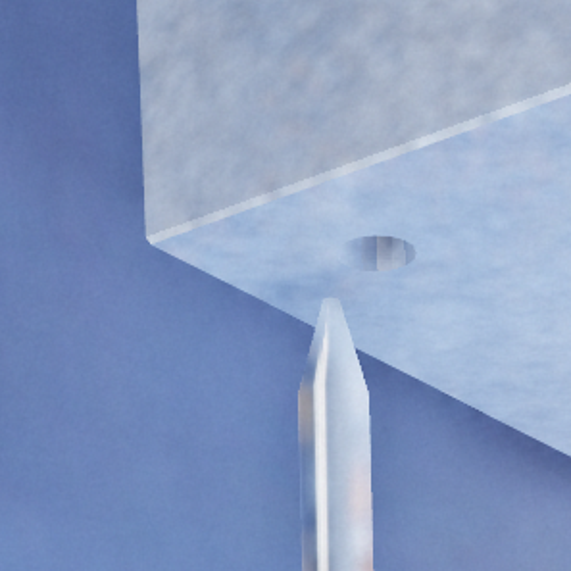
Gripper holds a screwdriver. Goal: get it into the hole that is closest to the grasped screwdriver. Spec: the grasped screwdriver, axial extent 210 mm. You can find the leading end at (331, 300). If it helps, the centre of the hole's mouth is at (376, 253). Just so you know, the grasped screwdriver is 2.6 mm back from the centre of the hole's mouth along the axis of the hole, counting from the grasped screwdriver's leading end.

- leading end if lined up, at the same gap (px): (377, 283)
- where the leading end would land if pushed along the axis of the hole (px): (329, 271)
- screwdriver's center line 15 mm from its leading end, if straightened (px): (339, 473)

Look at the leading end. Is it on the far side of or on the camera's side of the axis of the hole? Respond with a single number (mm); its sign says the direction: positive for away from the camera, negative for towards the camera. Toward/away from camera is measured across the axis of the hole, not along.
+3.2

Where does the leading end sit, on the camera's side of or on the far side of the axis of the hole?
far side

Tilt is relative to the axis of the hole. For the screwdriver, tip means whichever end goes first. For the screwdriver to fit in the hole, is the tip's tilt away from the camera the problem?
No

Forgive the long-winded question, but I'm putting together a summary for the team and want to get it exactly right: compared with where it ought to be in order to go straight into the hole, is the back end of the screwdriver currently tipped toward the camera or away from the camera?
Away

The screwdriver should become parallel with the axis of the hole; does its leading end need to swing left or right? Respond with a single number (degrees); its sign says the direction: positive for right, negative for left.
-1

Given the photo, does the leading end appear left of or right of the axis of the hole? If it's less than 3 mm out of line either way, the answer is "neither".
left

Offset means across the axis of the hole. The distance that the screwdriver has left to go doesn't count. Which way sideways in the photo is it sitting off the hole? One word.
left
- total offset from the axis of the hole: 5.1 mm
